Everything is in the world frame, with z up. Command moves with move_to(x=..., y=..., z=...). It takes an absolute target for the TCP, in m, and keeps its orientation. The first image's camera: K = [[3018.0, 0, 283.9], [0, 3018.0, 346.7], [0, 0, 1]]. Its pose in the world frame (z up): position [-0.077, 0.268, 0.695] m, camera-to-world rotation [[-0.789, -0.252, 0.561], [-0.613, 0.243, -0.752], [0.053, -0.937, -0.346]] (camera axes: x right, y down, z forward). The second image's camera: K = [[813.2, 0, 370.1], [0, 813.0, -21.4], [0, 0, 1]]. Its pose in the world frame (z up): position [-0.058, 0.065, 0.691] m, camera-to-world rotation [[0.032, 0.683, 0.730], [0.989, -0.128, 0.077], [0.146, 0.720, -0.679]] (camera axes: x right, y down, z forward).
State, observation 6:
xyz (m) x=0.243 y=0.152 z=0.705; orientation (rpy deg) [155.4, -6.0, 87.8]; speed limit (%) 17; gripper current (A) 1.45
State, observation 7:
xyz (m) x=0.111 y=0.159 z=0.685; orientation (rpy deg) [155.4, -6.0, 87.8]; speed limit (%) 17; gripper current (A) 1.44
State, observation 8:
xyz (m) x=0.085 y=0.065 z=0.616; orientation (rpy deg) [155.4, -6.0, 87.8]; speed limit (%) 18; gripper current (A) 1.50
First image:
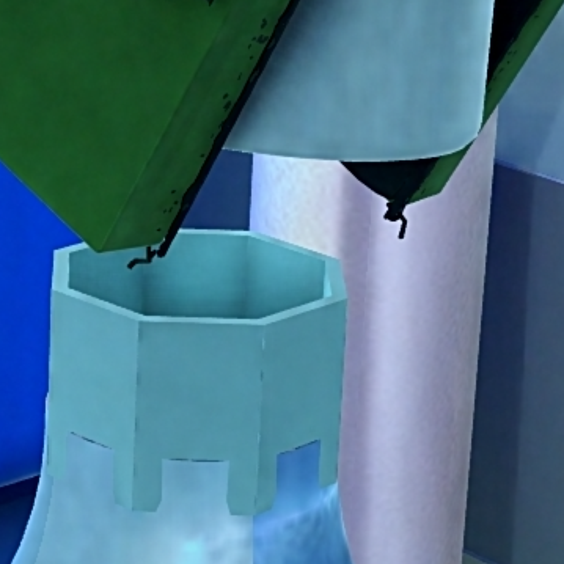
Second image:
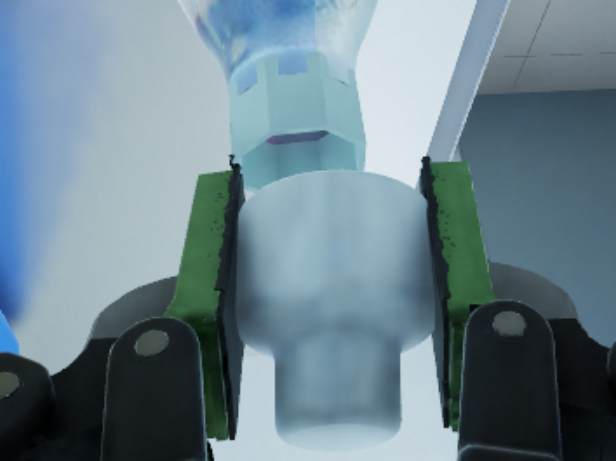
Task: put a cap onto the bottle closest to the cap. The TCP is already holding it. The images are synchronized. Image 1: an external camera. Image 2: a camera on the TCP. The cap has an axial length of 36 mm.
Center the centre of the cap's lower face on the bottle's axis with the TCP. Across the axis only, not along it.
move_to(x=0.098, y=0.059, z=0.616)

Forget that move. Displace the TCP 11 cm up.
move_to(x=0.085, y=0.065, z=0.726)

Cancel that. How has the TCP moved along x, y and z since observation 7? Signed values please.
x=-0.026 y=-0.094 z=-0.069

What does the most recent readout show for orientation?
[155.4, -6.0, 87.8]

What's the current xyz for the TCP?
x=0.085 y=0.065 z=0.616
